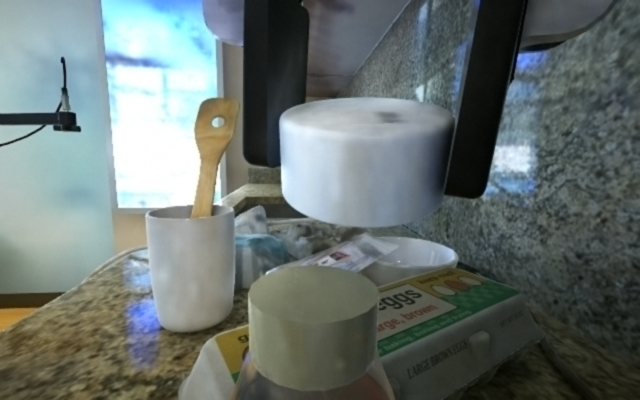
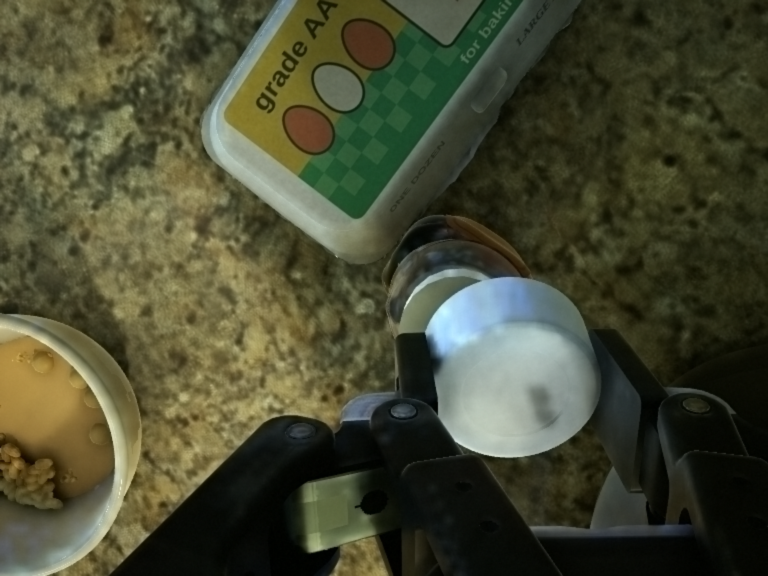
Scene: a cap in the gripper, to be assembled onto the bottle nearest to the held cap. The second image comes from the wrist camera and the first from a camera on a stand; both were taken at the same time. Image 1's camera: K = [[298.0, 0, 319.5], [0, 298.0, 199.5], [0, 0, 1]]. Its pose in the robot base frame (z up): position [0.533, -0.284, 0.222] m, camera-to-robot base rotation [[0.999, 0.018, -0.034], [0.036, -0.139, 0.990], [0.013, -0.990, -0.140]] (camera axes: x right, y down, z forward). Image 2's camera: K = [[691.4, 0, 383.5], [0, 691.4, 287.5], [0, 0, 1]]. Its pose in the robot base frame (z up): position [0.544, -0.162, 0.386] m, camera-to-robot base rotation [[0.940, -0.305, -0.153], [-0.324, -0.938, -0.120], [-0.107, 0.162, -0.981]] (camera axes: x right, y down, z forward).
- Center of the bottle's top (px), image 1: (313, 288)
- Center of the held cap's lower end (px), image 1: (361, 185)
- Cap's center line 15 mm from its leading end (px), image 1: (363, 127)
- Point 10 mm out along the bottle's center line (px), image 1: (313, 253)
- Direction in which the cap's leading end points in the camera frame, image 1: [0.03, 0.88, 0.47]
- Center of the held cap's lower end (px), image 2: (503, 348)
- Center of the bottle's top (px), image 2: (457, 335)
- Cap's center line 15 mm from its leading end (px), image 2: (512, 384)
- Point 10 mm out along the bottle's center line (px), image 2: (457, 343)
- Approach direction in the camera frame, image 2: [0.11, -0.16, 0.98]
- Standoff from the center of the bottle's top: 2.9 cm
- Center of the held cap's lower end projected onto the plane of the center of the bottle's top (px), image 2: (497, 323)
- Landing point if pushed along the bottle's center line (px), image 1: (357, 289)
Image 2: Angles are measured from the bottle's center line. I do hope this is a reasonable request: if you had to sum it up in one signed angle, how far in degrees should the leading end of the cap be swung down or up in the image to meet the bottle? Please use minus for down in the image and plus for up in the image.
-20°
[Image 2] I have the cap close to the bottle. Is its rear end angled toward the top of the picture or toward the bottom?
Bottom
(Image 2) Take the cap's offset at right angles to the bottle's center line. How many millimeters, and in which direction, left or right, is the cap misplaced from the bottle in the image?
12 mm, right
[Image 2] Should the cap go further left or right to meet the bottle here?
left
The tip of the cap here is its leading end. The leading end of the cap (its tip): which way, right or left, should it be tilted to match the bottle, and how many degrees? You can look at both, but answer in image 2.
Right, 5°
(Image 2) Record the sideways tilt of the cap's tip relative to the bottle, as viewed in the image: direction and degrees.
Left, 5°
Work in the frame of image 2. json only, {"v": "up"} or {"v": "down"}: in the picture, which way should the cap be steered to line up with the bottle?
{"v": "down"}
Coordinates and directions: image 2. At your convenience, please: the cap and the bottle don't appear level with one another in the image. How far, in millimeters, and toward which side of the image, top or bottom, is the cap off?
Toward the top, 4 mm
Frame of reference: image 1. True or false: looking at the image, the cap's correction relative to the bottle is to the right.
False
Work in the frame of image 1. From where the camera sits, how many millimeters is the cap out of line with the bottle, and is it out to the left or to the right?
12 mm, to the right
